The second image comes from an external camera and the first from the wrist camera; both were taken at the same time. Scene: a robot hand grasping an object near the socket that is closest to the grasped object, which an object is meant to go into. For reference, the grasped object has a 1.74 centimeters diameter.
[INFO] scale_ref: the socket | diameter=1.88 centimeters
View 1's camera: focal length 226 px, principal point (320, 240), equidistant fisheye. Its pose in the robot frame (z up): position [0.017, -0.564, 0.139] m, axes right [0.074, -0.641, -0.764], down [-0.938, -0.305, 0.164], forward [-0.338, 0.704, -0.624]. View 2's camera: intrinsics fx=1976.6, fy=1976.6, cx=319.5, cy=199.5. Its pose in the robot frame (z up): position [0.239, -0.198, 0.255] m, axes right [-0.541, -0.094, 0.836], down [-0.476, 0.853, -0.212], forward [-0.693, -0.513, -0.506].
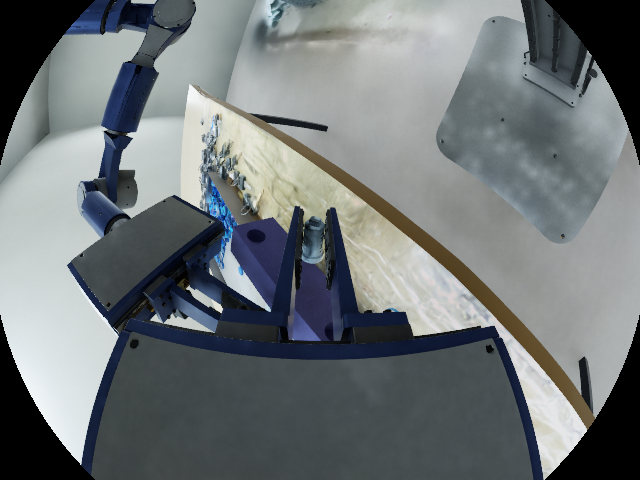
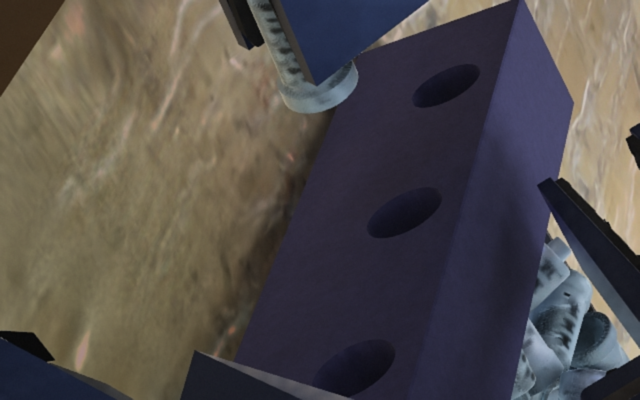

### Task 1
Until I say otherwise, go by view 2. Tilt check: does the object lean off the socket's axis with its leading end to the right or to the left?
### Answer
Left
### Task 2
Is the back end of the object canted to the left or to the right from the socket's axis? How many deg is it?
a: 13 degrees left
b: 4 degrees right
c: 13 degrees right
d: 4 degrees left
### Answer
b
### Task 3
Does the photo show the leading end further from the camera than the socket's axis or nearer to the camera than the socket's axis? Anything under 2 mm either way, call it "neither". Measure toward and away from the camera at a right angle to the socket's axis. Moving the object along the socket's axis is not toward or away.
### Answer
Further
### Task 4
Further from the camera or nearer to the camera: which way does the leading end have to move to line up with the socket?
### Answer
Nearer
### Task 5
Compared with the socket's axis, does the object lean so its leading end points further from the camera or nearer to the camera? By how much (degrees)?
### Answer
Further, 14 degrees
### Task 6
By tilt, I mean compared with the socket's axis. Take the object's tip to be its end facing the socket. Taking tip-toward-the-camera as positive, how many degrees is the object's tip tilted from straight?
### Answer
-14 degrees
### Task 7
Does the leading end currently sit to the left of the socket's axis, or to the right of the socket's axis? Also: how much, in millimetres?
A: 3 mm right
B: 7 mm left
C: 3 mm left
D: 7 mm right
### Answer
C
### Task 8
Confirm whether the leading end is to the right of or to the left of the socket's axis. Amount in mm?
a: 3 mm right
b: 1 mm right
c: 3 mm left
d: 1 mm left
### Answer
c
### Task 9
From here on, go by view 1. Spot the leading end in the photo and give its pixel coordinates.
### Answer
(311, 255)
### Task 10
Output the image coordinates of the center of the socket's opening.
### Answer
(290, 279)
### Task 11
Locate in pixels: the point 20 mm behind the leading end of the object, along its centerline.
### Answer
(313, 234)
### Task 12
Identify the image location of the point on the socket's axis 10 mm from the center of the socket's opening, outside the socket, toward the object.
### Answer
(294, 272)
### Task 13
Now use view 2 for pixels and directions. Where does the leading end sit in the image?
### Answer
(321, 88)
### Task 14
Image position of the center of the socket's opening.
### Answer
(404, 212)
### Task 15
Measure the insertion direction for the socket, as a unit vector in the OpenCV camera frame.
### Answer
[0.45, 0.80, 0.41]
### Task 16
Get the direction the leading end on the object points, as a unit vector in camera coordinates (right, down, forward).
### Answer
[0.33, 0.71, 0.62]
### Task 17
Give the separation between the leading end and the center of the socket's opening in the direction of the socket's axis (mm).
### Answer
33 mm
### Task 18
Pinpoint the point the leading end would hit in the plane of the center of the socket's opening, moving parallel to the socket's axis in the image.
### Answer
(386, 206)
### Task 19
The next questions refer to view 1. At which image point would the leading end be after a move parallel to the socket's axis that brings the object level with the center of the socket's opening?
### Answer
(299, 281)
